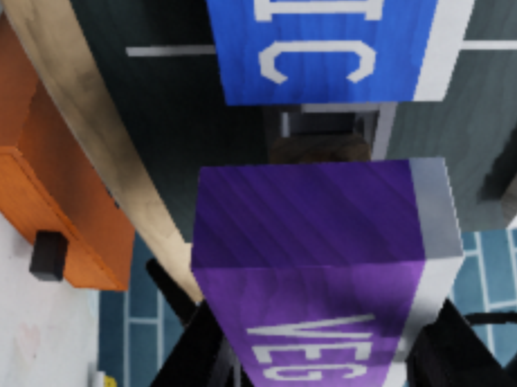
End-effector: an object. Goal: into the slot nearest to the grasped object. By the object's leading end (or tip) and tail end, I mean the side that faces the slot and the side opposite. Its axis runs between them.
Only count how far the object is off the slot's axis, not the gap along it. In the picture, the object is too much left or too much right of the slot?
Too much left
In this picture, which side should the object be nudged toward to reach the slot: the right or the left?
It should be nudged toward the right.
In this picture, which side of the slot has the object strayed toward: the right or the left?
It has strayed toward the left.
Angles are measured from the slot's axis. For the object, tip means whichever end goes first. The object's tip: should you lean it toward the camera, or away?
toward
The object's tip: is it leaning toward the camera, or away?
away
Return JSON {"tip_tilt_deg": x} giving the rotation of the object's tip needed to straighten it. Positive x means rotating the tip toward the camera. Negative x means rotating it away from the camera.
{"tip_tilt_deg": 7}
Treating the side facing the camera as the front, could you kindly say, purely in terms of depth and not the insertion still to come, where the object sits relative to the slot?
In front of it
